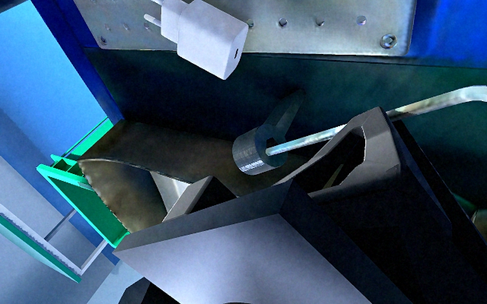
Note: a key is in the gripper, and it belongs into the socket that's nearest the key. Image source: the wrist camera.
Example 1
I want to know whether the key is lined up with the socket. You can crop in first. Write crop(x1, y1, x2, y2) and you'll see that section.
crop(220, 90, 320, 190)
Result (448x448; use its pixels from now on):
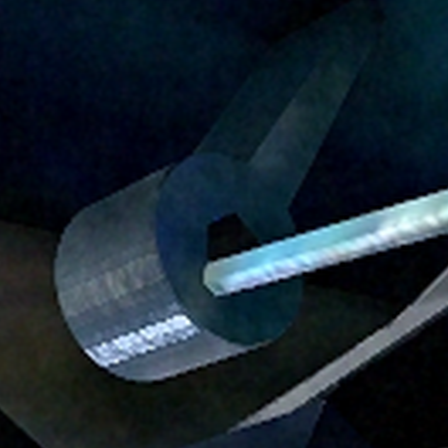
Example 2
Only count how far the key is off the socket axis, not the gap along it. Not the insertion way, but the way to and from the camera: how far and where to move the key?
6.6 mm farther from the camera
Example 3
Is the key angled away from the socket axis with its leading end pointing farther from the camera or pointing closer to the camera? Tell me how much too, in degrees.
7° farther
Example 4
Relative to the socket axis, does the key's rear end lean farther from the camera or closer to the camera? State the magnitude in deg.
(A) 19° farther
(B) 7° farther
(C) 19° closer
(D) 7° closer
D
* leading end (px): (218, 277)
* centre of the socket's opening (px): (232, 247)
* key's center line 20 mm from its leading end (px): (306, 252)
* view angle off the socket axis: 46°
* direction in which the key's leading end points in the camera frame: [-0.53, 0.17, 0.83]
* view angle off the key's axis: 38°
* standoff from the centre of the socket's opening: 1.3 mm
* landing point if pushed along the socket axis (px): (212, 280)
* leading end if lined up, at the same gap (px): (238, 245)
